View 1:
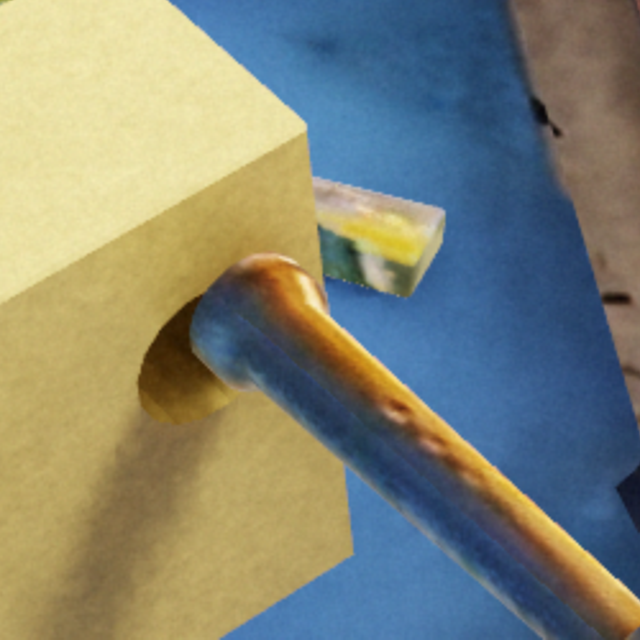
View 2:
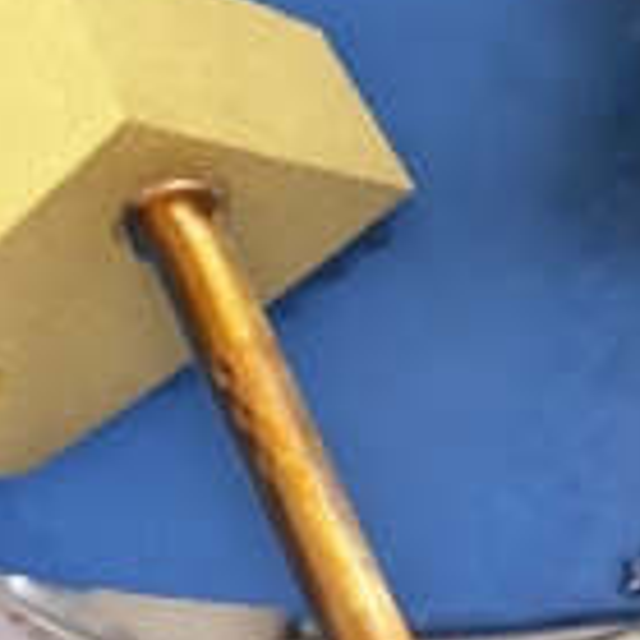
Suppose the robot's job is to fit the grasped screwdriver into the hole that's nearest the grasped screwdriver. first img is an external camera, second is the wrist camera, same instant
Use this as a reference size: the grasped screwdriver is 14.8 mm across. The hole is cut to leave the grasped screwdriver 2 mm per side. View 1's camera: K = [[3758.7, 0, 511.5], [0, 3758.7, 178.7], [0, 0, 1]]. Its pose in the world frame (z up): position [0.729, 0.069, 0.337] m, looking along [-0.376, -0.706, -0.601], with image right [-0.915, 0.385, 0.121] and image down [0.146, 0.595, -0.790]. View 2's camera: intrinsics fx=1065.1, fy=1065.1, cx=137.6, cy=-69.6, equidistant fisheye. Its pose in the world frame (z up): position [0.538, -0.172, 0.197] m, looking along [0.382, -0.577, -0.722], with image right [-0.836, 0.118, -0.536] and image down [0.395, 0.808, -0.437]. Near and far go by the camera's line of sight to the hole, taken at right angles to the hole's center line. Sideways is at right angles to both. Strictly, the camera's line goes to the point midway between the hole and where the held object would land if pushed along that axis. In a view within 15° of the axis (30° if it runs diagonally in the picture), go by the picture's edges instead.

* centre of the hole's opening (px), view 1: [209, 353]
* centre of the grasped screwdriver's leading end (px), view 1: [238, 303]
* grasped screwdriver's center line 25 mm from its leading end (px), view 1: [377, 427]
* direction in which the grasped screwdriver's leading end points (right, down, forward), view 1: [-0.63, -0.50, 0.59]
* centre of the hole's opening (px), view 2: [173, 215]
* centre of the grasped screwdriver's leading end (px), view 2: [167, 197]
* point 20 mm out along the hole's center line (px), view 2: [226, 333]
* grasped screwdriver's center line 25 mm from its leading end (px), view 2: [235, 352]
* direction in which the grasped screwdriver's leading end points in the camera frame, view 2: [-0.33, -0.65, 0.68]
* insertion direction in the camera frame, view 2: [-0.34, -0.67, 0.66]
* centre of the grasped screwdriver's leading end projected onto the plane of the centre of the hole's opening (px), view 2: [166, 193]
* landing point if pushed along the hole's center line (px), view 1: [235, 299]
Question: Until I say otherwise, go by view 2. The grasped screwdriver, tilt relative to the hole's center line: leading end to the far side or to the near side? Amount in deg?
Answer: 2° to the far side
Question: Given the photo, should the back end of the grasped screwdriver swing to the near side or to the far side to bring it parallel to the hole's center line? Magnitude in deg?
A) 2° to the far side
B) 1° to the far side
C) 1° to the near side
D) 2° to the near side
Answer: A
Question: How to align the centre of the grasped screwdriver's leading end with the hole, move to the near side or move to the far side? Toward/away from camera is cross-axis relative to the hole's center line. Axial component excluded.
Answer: far side
